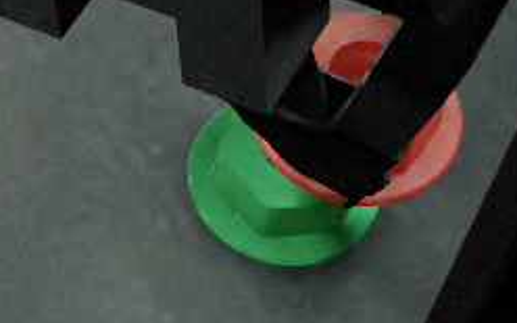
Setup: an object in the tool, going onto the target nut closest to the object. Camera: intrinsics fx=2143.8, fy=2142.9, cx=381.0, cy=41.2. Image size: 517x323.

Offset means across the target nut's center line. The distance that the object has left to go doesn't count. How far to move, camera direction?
4.5 mm away from the camera.
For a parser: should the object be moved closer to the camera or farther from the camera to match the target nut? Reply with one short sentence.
It should be moved farther from the camera.
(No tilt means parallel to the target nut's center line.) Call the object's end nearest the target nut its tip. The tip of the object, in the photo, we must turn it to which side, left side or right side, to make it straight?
left
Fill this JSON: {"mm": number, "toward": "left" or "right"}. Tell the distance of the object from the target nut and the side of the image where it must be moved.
{"mm": 7.9, "toward": "left"}
